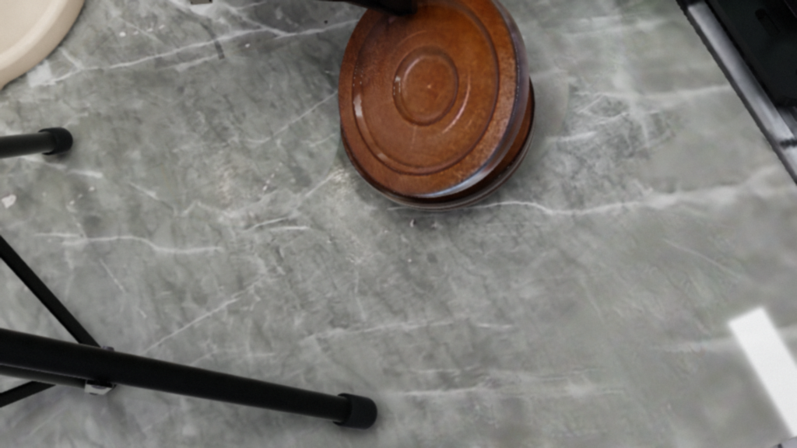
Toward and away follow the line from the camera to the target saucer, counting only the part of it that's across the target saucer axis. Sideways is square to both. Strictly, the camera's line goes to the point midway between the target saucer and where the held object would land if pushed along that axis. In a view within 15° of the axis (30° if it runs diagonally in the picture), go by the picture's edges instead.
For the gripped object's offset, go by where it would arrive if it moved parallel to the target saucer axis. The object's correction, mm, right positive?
-4.4 mm

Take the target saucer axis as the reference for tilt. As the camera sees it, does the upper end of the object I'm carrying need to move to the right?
Yes

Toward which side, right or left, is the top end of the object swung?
left

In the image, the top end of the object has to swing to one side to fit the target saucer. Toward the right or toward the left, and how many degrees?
Toward the right, 28°

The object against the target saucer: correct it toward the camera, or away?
away

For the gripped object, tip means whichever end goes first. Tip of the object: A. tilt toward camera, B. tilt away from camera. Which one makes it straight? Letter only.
A

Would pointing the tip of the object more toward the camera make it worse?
No

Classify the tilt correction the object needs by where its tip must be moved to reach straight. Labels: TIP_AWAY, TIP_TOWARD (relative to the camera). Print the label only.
TIP_TOWARD
